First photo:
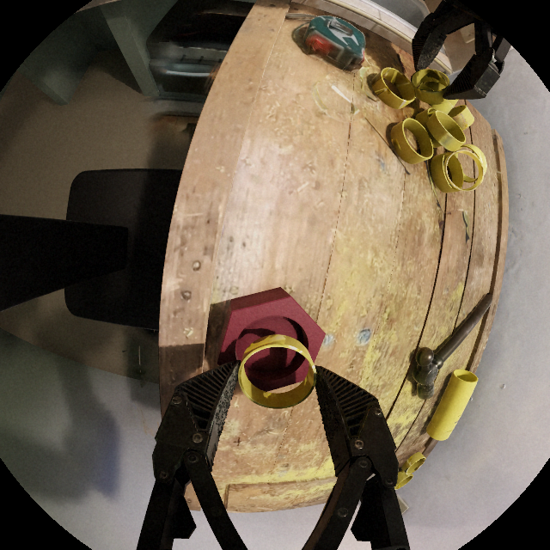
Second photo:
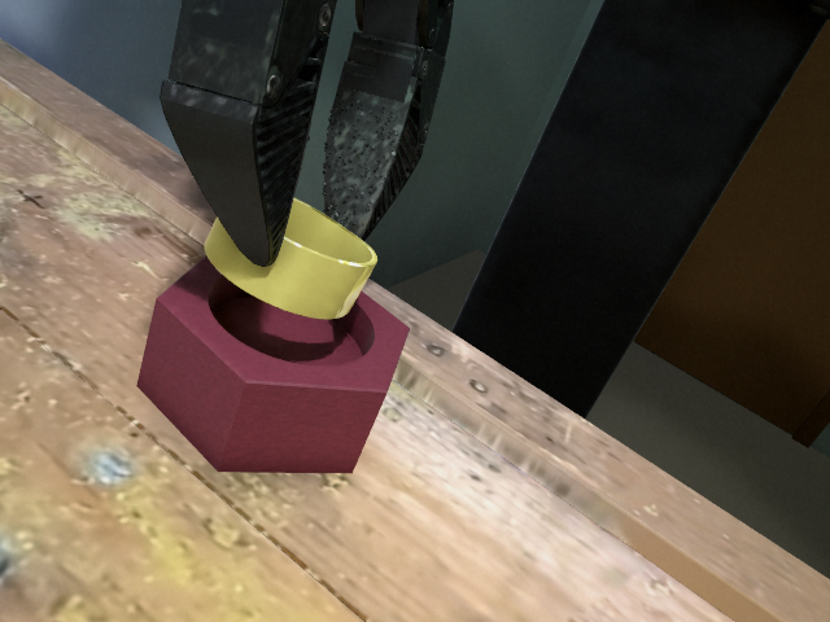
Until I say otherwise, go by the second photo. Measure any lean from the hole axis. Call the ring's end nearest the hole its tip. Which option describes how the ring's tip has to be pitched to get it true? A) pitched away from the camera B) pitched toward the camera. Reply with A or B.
A
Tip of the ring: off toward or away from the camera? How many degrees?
Toward, 8°
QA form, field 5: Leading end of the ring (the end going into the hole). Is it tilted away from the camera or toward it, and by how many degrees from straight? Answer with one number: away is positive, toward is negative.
-8°
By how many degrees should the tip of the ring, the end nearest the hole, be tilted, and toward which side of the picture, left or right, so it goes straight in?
9° to the right
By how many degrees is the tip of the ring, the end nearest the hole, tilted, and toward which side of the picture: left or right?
9° to the left
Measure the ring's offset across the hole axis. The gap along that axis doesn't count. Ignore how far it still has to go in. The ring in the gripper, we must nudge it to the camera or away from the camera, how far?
To the camera, 2.5 mm.
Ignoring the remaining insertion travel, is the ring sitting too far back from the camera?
Yes.
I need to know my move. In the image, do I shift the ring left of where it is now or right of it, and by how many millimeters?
Right of it, 8.4 mm
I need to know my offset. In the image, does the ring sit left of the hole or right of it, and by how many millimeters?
Left of it, 8.4 mm
